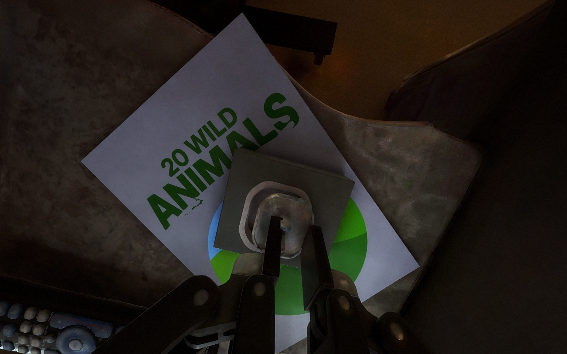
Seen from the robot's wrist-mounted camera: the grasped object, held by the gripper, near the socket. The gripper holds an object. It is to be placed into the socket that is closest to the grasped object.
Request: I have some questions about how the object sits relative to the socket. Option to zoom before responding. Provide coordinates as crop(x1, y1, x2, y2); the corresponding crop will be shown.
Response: crop(220, 150, 350, 280)
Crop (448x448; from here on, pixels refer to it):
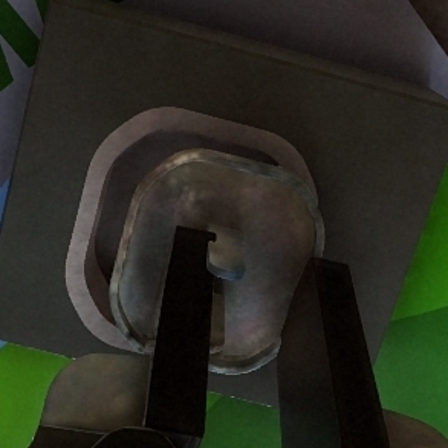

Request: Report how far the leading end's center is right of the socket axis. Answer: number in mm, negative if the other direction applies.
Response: 4.9

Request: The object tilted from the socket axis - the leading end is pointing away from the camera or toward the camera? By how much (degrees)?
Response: 1° toward

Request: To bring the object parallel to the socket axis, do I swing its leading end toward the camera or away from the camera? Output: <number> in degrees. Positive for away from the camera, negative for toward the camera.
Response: 1
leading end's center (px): (215, 259)
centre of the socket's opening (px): (190, 243)
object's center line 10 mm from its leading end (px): (215, 288)
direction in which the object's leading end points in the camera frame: [0.00, -0.21, 0.98]
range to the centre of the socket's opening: 12.2 cm
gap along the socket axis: 7.0 mm
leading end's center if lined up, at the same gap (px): (188, 260)
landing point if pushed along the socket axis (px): (216, 242)
